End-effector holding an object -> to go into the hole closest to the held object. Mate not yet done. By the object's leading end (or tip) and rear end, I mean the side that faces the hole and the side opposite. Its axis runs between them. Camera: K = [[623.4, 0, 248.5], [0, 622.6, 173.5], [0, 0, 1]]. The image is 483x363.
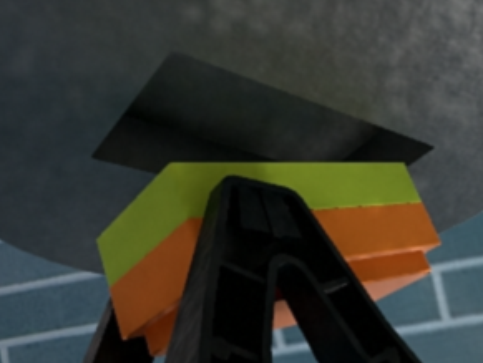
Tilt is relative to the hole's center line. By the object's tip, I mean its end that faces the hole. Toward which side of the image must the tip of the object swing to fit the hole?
Right

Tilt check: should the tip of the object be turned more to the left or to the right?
right

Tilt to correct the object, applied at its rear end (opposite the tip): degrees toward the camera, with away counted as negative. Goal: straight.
11°

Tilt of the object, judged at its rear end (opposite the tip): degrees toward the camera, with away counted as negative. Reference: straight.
-11°

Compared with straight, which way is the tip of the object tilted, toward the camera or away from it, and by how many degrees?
Toward the camera, 11°

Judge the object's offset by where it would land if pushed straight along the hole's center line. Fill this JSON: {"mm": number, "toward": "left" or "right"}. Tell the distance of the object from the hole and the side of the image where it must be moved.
{"mm": 3.4, "toward": "right"}
